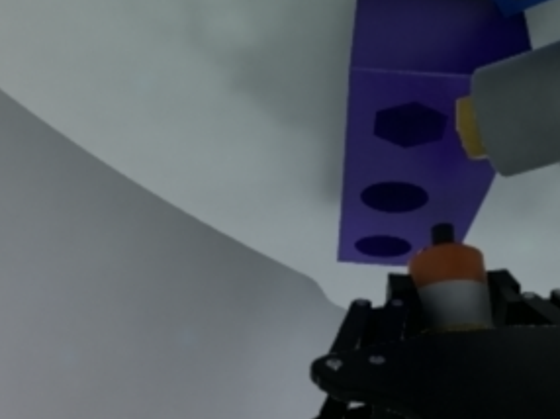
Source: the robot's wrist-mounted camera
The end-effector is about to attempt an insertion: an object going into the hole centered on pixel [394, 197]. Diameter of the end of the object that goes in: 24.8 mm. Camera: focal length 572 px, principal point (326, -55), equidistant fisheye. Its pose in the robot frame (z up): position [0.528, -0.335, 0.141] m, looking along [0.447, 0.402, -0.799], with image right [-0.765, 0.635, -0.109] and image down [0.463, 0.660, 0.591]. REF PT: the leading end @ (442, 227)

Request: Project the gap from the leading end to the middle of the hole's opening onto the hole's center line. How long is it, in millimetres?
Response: 12 mm
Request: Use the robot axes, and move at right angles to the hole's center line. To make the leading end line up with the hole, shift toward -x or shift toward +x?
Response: +x
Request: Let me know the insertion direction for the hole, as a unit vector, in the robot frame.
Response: [0.00, 0.00, -1.00]
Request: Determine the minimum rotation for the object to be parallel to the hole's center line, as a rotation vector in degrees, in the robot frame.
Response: [0, 6, 0]
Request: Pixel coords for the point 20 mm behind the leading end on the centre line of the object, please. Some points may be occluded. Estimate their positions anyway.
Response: (446, 275)
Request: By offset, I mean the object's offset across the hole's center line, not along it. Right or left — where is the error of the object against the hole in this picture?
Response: Right
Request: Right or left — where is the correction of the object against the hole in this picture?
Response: Left
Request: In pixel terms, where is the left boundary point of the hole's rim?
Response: (360, 197)
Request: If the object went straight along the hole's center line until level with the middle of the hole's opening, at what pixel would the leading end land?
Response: (441, 200)
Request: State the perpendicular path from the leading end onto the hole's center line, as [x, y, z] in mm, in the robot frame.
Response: [14.0, -11.5, 0.0]
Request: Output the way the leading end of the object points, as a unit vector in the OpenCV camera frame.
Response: [0.03, -0.54, 0.84]
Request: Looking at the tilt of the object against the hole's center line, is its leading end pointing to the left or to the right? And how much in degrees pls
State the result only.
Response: 4.7 degrees left
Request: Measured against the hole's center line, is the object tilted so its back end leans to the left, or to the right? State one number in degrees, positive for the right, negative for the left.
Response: 4.7
